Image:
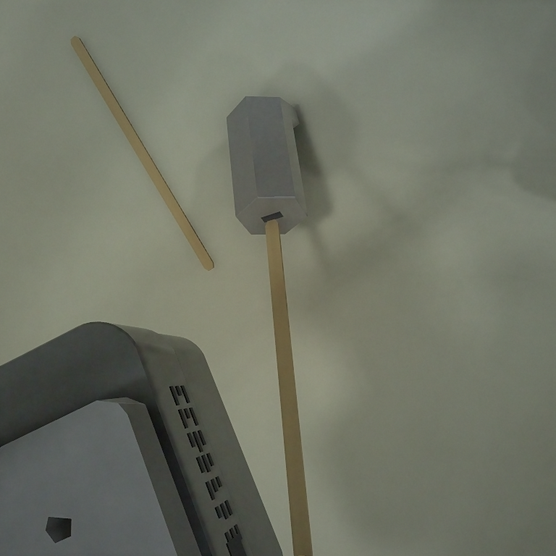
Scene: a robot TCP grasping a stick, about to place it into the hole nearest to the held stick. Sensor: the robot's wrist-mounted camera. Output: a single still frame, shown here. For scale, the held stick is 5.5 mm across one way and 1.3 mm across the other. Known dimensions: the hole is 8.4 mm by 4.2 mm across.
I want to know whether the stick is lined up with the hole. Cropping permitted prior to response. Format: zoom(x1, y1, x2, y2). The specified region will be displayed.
zoom(220, 190, 320, 290)
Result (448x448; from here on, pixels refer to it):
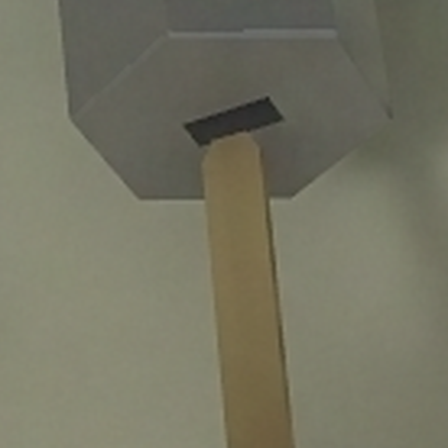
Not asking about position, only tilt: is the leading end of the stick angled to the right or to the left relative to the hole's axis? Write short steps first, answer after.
Leading end at [231, 139]
20 mm back along its center line: [249, 326]
If it were straight, that would be at [256, 330]
The difference has a component of 6.4 px to the left
At about 11.68 px/mm, that's 6.4 / 11.68 = 0.5 mm
Its rear end leans asin(0.5 / 20) = 1° that way, so its leading end points to the right
Final answer: right
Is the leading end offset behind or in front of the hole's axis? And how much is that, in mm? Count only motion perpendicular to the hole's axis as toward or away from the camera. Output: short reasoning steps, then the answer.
Leading end at [231, 139], hole at [233, 122]
Gap along the axis ≈ 1.6 mm
Pushed straight in, it lands at [229, 125]
Its miss has a component of 2.7 px away from the viewer
Scale that way ≈ 6.32 px/mm
Offset = 2.7 / 6.32 = 0.4 mm
Final answer: 0.4 mm behind
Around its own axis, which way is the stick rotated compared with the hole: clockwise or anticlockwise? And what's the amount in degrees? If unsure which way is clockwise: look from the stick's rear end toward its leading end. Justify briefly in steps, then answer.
Across its leading end, its midline runs from [206, 147] to [255, 132]
Matched to the hole, that would run from [207, 147] to [255, 132]
So it's rolled about 0°
Final answer: 0°
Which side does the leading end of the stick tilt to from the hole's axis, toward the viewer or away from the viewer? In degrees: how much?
2° away
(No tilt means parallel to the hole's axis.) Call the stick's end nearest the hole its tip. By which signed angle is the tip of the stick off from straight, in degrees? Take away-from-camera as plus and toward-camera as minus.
+2°
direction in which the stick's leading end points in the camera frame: [-0.08, -0.85, 0.52]
